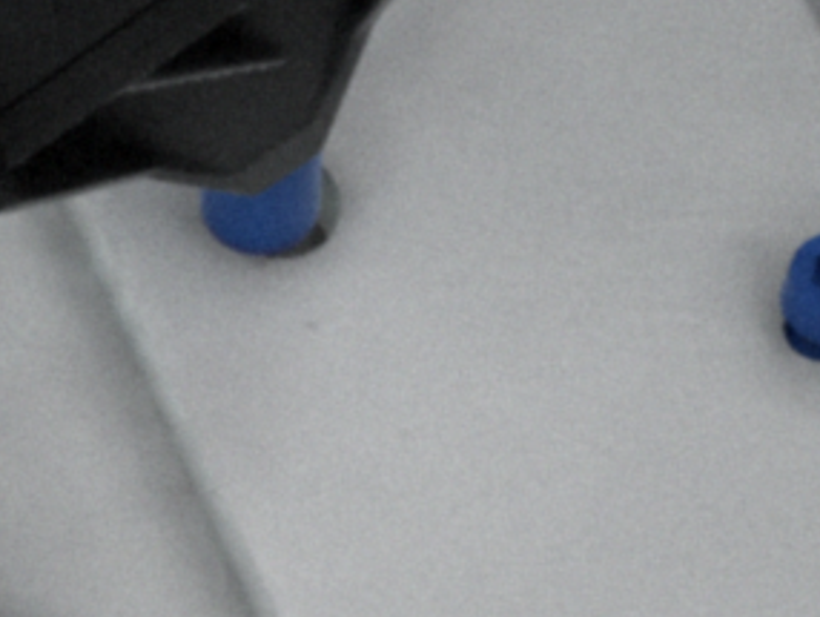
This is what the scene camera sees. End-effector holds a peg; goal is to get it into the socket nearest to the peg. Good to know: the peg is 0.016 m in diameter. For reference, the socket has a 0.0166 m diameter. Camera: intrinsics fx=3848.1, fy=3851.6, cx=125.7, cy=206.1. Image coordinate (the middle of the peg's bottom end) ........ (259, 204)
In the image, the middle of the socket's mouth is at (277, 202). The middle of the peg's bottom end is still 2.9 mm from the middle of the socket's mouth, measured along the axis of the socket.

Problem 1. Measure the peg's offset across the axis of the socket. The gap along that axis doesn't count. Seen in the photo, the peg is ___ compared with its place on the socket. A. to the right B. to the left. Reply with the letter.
B
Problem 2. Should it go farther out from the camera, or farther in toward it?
Farther out from the camera, 2.5 mm.
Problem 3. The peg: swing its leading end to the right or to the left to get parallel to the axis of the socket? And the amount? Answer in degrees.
3.4° left
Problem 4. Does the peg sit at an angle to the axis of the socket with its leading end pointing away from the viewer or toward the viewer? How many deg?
1.7° away
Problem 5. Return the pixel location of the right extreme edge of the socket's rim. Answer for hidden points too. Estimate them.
(340, 212)
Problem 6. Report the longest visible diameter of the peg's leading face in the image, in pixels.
120
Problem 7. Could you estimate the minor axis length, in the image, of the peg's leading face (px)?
104
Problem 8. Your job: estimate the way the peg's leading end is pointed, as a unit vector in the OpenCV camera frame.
[0.02, 0.49, 0.87]
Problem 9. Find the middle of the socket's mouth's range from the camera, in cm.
51.4 cm
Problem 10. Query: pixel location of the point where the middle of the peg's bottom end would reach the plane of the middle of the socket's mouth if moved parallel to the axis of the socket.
(258, 215)
